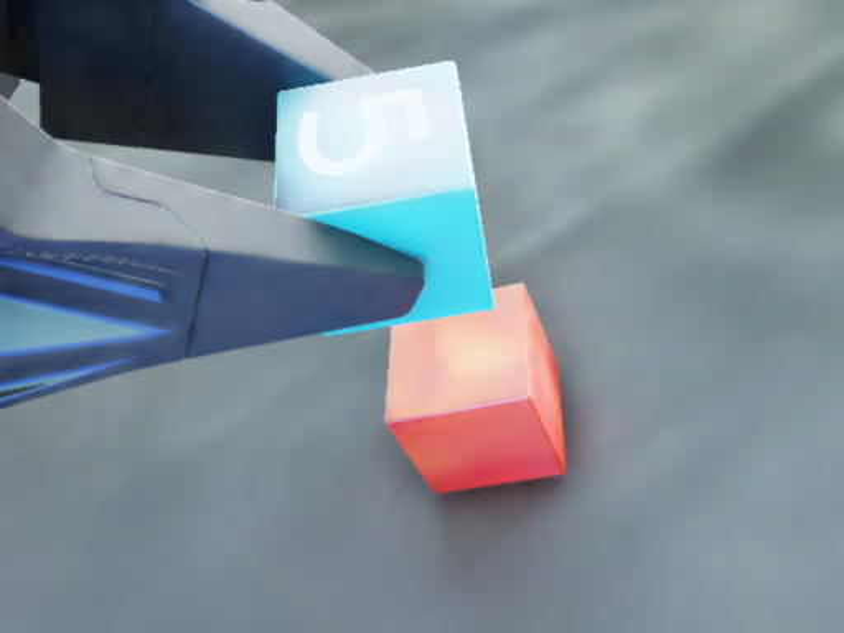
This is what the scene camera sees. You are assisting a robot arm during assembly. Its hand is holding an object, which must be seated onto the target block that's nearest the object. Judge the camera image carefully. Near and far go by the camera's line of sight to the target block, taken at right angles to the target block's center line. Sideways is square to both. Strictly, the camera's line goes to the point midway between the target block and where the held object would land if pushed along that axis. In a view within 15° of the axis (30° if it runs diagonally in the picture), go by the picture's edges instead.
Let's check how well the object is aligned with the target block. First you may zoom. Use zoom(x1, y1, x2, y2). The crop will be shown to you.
zoom(220, 20, 730, 530)
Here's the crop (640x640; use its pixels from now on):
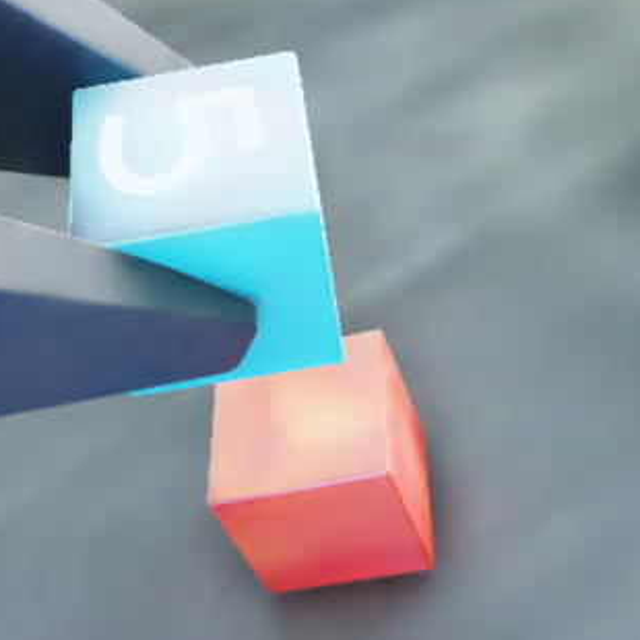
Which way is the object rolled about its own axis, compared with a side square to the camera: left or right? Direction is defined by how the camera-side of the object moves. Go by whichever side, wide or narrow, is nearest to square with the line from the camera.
left
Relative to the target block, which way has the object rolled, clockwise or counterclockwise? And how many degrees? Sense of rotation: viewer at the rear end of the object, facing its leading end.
counterclockwise, 5 deg
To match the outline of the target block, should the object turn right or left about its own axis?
left
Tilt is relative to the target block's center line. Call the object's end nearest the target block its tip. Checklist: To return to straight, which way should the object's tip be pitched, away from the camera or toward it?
The tip should be pitched 7° toward the camera.
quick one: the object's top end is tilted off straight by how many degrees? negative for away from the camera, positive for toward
+7°
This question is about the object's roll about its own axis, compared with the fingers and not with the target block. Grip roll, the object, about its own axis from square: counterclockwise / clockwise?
counterclockwise
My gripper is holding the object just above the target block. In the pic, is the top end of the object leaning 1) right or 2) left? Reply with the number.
1
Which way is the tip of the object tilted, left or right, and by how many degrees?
Left, 9 degrees
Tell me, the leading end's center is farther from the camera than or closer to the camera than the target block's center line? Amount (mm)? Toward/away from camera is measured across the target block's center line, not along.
closer, 1.5 mm
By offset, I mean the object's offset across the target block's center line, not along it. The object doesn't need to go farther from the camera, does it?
Yes, it does.
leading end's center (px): (229, 300)
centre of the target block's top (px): (296, 413)
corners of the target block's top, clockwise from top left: (215, 361), (382, 325), (390, 473), (204, 506)
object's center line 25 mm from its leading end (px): (194, 172)
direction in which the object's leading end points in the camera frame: [0.16, 0.60, 0.79]
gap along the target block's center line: 30.0 mm
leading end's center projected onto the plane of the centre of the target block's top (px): (295, 421)
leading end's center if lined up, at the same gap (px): (231, 291)
